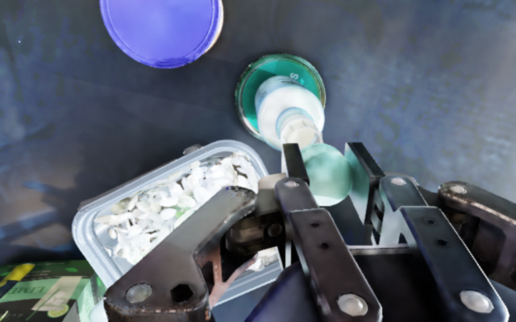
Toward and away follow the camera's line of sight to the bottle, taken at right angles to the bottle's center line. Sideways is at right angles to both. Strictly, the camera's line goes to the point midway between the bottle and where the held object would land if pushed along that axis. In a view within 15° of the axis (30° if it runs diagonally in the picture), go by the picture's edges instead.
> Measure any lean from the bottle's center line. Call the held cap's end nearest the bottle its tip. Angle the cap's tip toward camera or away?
toward
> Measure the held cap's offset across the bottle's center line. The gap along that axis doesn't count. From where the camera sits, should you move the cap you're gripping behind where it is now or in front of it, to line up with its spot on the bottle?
In front
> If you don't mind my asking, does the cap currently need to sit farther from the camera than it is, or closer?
closer
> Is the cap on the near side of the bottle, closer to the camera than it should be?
No
